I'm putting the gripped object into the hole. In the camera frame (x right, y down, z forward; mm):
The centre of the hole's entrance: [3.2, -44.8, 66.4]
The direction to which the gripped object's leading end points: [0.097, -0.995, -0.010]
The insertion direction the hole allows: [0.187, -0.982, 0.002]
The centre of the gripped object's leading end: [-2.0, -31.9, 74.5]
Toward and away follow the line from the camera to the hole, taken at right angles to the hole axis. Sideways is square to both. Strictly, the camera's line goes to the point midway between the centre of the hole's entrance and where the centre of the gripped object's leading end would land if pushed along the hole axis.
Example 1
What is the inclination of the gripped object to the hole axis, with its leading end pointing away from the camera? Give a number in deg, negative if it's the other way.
0

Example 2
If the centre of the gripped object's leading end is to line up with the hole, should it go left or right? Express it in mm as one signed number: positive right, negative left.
+2

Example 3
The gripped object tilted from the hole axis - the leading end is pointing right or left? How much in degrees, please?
5° left

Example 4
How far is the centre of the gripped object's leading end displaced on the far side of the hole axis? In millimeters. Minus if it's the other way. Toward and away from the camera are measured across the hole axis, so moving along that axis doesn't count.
+8
